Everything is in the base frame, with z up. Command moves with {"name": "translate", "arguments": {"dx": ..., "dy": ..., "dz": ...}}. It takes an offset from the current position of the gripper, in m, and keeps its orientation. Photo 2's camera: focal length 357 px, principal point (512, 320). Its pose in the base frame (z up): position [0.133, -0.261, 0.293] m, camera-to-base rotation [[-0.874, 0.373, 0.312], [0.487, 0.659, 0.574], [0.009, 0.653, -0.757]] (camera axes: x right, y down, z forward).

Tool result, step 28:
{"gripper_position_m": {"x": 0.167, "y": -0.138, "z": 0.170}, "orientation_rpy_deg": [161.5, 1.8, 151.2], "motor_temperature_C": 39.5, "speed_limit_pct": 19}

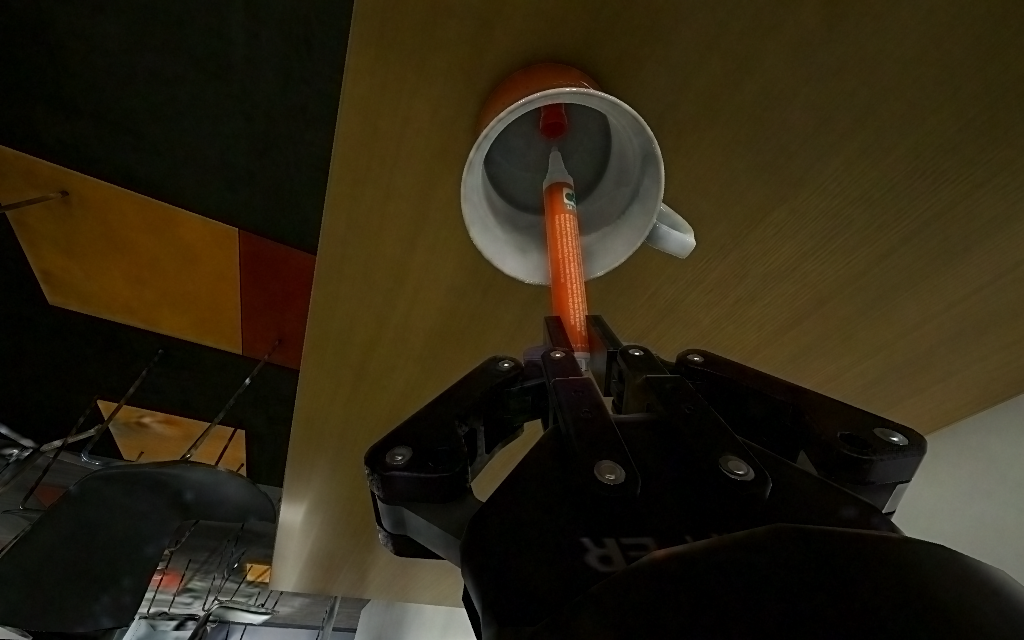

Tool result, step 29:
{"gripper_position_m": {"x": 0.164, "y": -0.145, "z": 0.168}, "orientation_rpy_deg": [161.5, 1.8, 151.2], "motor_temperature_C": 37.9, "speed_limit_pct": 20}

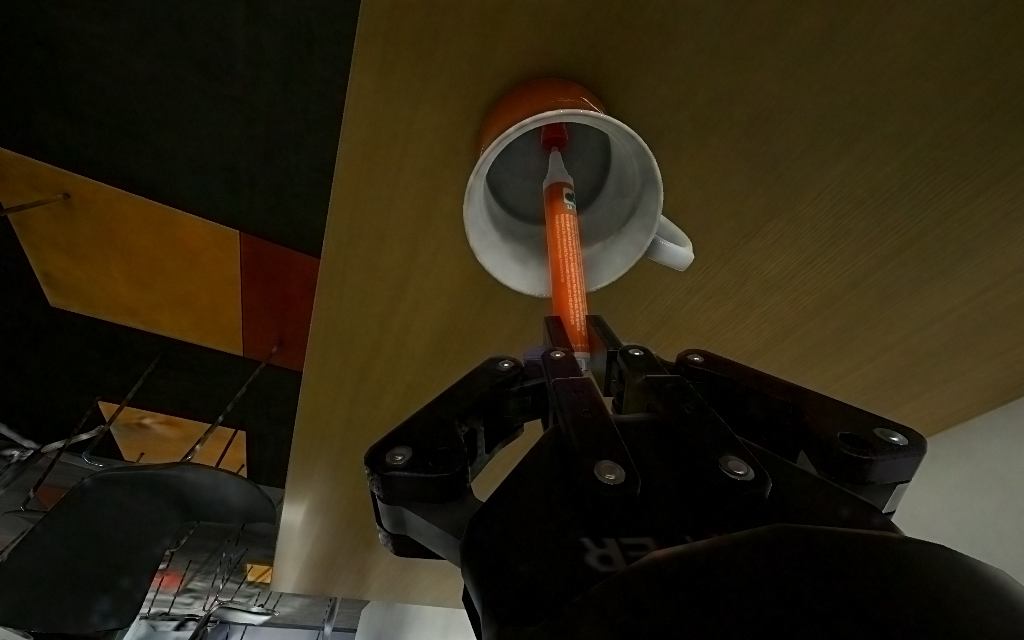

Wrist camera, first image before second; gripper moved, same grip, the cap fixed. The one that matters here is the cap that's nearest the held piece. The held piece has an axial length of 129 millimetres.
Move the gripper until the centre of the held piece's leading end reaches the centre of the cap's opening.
{"name": "translate", "arguments": {"dx": -0.001, "dy": -0.002, "dz": 0.001}}
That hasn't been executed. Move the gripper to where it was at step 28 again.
{"name": "translate", "arguments": {"dx": 0.003, "dy": 0.007, "dz": 0.002}}
